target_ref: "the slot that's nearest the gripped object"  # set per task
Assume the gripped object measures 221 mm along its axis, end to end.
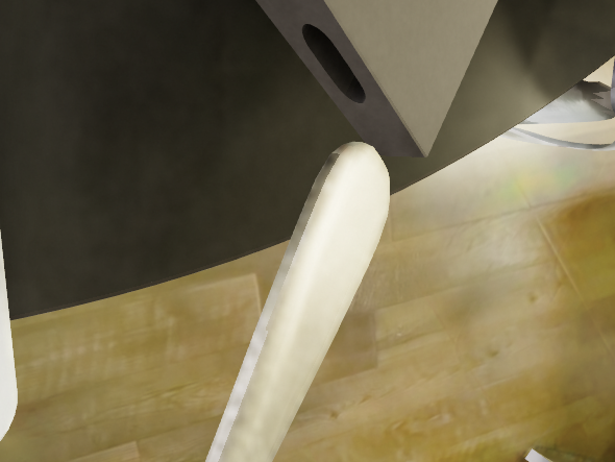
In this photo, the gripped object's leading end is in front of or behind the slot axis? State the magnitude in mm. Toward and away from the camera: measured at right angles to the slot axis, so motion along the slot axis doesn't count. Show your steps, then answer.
Leading end at (375, 154), slot at (335, 67)
Gap along the axis ≈ 15.1 mm
Pushed straight in, it lands at (408, 83)
Its miss has a component of 15.2 px toward the viewer
Scale that way ≈ 3.25 px/mm
Offset = 15.2 / 3.25 = 4.7 mm
Answer: In front, 4.7 mm
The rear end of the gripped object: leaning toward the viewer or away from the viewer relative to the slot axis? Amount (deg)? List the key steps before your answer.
If it were straight, the gripped object would be seen about 64° from end-on
It's seen about 58° from end-on
Its rear end leans 64 - 58 = 6° toward the viewer, so its leading end points away from the viewer
Answer: Toward, 6 deg
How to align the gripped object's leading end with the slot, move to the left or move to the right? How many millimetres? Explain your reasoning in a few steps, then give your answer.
Leading end at (375, 154), slot at (335, 67)
Gap along the axis ≈ 15.1 mm
Pushed straight in, it lands at (408, 83)
Its miss has a component of 72.6 px to the right
Scale that way ≈ 5.28 px/mm
Offset = 72.6 / 5.28 = 13.7 mm
Answer: Left, 13.7 mm
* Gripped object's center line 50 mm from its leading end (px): (259, 416)
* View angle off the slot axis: 57 deg
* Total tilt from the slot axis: 6 deg
